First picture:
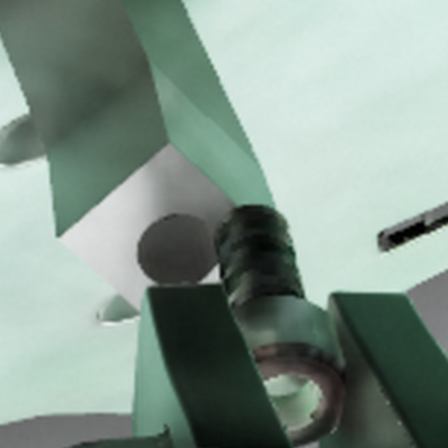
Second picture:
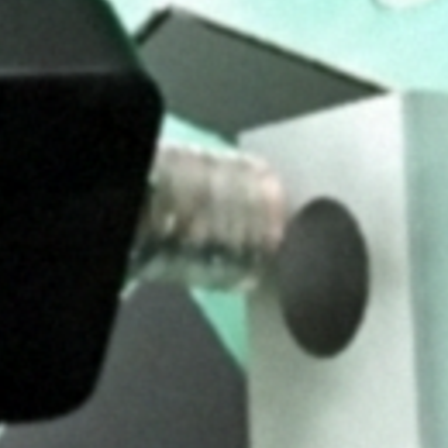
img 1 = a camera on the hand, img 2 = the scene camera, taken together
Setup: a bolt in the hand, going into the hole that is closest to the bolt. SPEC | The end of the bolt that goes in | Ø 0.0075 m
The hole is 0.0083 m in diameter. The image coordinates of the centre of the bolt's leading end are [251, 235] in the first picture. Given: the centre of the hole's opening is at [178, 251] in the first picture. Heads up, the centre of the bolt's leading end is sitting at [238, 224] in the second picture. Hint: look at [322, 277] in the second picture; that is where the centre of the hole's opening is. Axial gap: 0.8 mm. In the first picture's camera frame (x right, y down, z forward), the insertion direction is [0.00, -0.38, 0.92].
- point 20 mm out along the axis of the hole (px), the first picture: [204, 362]
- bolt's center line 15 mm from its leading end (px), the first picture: [272, 335]
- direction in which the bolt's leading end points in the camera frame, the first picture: [0.02, -0.51, 0.86]
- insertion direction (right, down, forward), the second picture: [0.89, 0.07, 0.46]
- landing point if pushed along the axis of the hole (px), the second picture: [251, 224]
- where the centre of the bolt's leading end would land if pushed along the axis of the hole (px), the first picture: [250, 231]

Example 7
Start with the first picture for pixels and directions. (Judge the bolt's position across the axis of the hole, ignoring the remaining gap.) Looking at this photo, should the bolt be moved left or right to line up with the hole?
It should be moved left.

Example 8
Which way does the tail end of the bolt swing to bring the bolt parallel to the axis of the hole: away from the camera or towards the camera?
towards

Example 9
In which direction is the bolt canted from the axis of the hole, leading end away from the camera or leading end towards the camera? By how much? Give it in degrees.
7.5° towards

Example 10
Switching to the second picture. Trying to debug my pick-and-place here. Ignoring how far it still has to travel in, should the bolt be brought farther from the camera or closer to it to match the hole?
Closer

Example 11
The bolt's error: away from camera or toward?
Away from the camera.
